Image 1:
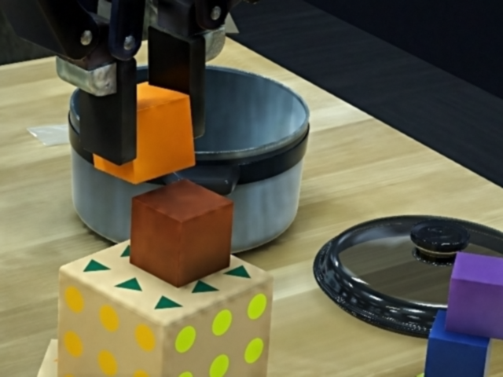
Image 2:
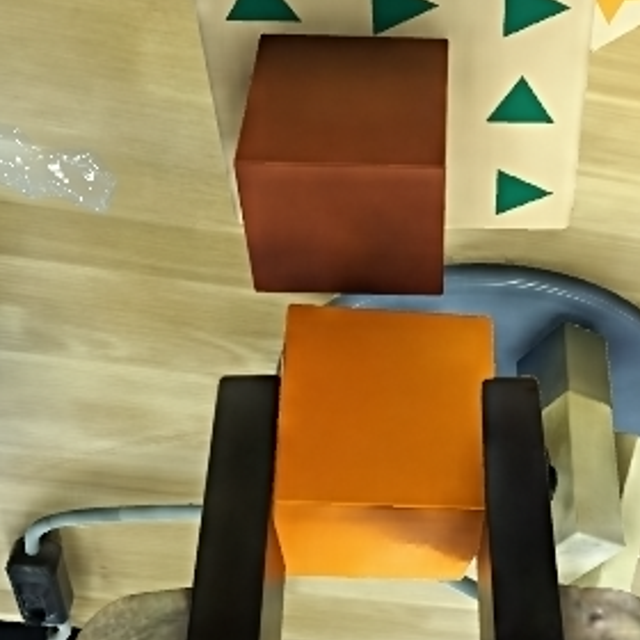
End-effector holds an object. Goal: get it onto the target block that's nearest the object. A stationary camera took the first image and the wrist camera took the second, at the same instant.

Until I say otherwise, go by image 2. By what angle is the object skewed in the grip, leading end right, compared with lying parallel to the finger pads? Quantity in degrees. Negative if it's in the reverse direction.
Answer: 0

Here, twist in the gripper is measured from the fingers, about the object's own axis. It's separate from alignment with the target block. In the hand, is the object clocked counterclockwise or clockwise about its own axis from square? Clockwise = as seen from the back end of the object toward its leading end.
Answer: clockwise

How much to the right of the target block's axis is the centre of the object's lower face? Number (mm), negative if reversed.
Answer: +6.0

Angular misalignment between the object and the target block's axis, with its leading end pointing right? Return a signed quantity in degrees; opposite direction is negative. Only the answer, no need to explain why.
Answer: -3

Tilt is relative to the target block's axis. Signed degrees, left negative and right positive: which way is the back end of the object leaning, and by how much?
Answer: +3°

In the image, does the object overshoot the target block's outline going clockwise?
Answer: Yes.

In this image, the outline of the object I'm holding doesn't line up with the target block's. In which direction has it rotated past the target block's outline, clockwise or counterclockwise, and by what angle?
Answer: Clockwise, 8°.

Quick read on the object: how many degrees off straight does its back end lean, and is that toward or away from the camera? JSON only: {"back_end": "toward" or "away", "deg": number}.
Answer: {"back_end": "away", "deg": 8}

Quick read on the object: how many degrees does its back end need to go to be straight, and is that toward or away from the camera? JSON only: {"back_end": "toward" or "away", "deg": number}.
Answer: {"back_end": "toward", "deg": 8}

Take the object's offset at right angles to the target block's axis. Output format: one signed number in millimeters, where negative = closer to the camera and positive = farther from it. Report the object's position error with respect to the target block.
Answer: 14.1
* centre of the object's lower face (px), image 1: (144, 166)
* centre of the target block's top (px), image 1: (182, 199)
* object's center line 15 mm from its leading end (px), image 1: (140, 125)
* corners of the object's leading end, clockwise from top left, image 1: (93, 168), (154, 149), (196, 165), (135, 184)
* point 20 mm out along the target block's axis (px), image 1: (185, 145)
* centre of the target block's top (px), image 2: (344, 234)
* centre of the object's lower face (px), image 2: (380, 356)
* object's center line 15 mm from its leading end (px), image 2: (377, 463)
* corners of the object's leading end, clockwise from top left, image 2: (287, 301), (492, 314), (458, 402), (278, 393)
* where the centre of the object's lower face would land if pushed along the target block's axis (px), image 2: (383, 306)
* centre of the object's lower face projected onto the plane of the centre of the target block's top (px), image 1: (144, 188)

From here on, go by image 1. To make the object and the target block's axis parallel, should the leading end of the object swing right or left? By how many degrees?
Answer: 7° left

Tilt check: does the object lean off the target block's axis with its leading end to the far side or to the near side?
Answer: near side
